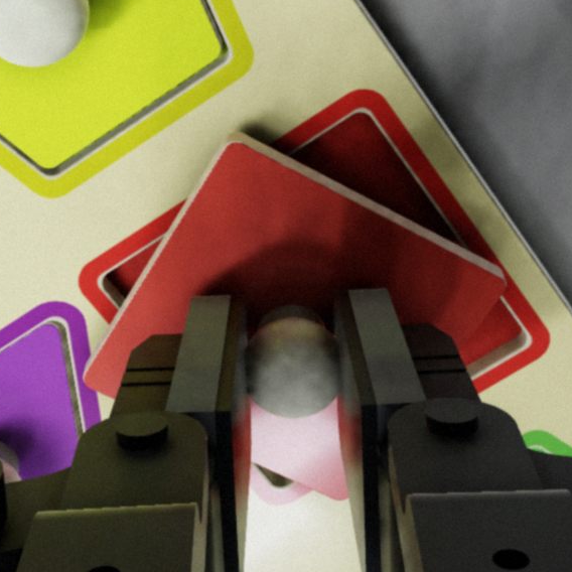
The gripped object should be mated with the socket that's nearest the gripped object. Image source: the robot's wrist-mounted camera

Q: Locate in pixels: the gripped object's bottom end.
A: (291, 320)
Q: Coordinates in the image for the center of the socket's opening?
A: (318, 312)
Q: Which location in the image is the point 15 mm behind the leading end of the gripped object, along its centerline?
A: (294, 387)
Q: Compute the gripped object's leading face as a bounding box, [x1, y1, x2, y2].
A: [81, 126, 507, 489]
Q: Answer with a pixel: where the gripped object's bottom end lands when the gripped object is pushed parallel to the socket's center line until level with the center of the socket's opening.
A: (290, 312)
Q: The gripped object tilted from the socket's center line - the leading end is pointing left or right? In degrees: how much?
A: right, 1°
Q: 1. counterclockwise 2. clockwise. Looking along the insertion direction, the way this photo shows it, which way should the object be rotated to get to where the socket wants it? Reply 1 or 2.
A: 2
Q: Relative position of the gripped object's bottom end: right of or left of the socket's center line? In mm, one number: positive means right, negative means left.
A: -3.9
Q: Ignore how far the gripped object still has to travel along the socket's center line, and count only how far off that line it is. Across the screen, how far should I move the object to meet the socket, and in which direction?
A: 3.9 mm to the right
